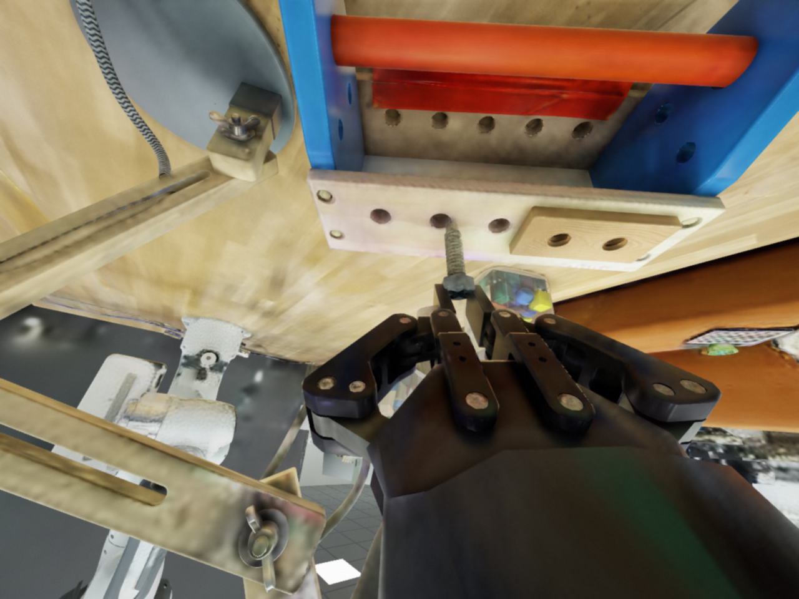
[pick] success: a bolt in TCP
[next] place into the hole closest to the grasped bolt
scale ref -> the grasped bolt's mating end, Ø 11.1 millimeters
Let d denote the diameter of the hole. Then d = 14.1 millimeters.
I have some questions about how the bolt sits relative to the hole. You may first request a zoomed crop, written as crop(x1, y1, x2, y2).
crop(400, 190, 500, 290)
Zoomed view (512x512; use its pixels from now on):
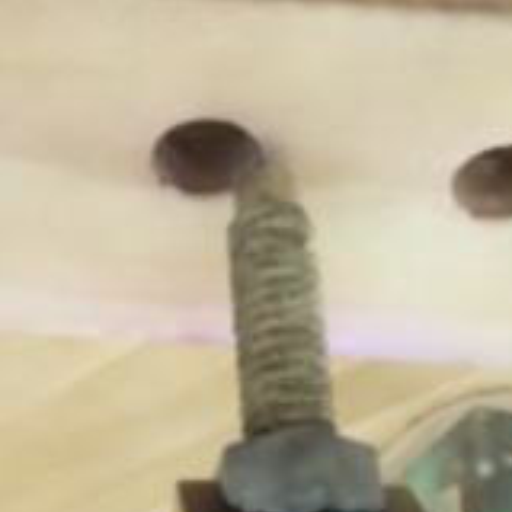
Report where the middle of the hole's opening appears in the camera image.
(204, 159)
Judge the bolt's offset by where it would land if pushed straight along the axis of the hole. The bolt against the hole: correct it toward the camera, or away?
toward the camera
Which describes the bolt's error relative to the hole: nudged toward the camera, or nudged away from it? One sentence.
It's nudged away from the camera.
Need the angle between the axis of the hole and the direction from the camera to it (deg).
48
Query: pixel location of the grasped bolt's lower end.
(265, 183)
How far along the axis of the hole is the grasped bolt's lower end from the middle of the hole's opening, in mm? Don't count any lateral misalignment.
2.8 mm
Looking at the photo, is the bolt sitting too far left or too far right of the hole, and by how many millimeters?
Too far right, 8.0 mm
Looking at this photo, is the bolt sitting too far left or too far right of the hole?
It's sitting too far right.
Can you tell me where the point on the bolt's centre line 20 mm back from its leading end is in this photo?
(277, 311)
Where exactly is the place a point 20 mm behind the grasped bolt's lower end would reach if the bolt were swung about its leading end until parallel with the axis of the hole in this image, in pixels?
(266, 307)
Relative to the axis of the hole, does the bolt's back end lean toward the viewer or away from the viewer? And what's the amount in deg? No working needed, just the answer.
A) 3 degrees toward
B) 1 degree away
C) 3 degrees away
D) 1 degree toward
C
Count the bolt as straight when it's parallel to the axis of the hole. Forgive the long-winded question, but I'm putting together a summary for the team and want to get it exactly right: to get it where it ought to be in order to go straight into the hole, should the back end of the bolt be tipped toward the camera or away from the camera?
Toward
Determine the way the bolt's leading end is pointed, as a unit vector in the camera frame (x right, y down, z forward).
[0.00, -0.92, 0.40]
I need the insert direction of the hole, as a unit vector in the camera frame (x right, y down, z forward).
[0.08, -0.90, 0.43]
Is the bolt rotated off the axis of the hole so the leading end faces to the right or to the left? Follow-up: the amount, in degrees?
4 degrees left
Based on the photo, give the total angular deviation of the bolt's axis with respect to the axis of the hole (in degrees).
5
